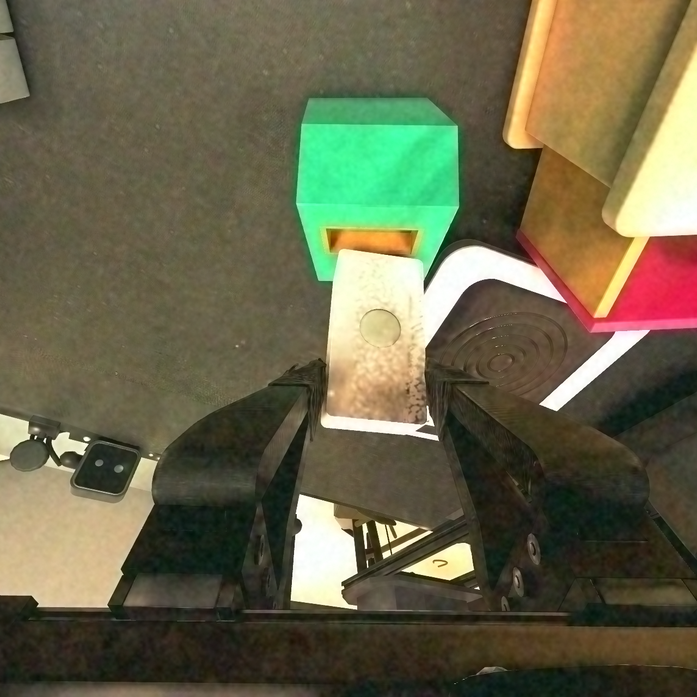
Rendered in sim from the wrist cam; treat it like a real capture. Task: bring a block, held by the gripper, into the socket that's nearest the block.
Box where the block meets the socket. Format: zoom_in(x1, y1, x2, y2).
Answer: zoom_in(280, 190, 610, 520)
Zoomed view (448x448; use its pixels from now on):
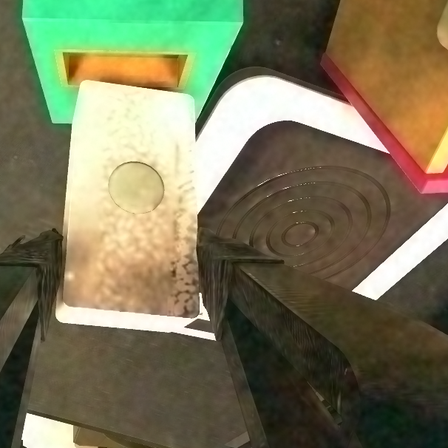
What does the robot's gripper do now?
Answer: Tilt the block's tail end 12.5 degrees farther from the camera, pivoting on its leading end. Twist it 9.5 degrees counterclockwise, as seen from its tail end. Shift the block 0.0026 m left and 0.0087 m closer to the camera. Then guide it straight in.
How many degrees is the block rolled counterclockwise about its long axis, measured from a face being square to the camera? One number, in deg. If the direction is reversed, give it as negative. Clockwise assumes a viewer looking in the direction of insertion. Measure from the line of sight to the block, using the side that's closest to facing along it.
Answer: -11.2
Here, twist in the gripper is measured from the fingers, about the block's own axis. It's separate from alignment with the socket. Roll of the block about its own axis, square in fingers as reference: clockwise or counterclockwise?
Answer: clockwise
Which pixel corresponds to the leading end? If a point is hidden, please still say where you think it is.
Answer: [130, 106]
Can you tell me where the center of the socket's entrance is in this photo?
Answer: [123, 70]
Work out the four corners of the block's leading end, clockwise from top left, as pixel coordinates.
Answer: [81, 78], [193, 94], [173, 130], [73, 117]
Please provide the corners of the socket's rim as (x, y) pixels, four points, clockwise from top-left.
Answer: [62, 52], [188, 54], [177, 87], [67, 84]
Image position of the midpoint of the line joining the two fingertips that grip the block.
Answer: [127, 239]
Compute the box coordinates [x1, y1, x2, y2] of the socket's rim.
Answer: [62, 52, 188, 87]
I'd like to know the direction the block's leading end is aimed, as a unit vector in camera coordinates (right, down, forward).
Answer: [0.06, -0.92, 0.39]
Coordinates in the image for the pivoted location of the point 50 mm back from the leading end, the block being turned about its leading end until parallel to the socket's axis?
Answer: [127, 258]
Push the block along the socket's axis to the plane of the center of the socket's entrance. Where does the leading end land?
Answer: [131, 83]
